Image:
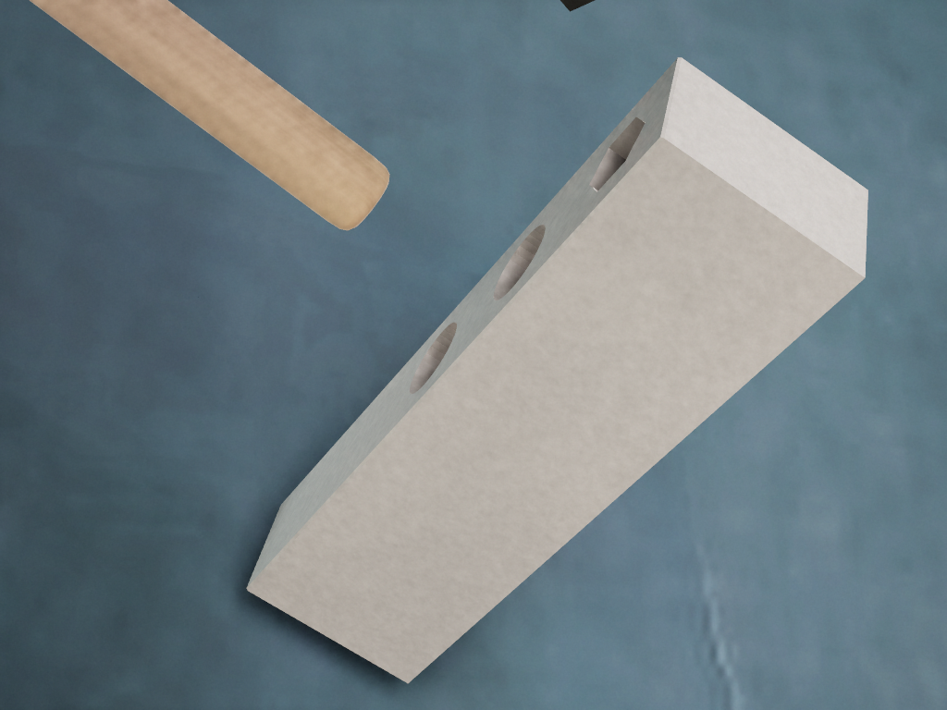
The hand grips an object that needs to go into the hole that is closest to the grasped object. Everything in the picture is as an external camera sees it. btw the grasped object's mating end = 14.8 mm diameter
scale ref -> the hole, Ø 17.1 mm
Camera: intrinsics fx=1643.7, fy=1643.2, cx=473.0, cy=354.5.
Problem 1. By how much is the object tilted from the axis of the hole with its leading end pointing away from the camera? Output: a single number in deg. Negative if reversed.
+1

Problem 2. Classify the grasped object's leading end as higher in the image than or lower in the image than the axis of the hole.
lower

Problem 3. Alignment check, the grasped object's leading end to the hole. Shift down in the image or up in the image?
up

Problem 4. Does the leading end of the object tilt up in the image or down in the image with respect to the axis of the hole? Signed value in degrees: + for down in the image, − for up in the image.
+4

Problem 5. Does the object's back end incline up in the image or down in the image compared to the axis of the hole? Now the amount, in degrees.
up, 4°

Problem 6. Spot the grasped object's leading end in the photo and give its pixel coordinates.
(371, 204)

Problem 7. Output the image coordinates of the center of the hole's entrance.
(519, 262)

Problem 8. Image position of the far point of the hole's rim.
(511, 257)

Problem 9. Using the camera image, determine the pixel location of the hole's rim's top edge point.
(543, 224)

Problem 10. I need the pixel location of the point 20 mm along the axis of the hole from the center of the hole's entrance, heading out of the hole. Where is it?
(432, 205)

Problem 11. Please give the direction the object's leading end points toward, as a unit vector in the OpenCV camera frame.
[0.78, 0.57, 0.25]

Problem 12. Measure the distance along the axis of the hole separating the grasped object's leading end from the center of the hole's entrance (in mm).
29.7 mm

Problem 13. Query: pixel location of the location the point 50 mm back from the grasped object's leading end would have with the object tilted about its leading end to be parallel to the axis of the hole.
(138, 52)

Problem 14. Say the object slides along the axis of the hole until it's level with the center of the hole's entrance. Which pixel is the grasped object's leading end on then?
(501, 289)
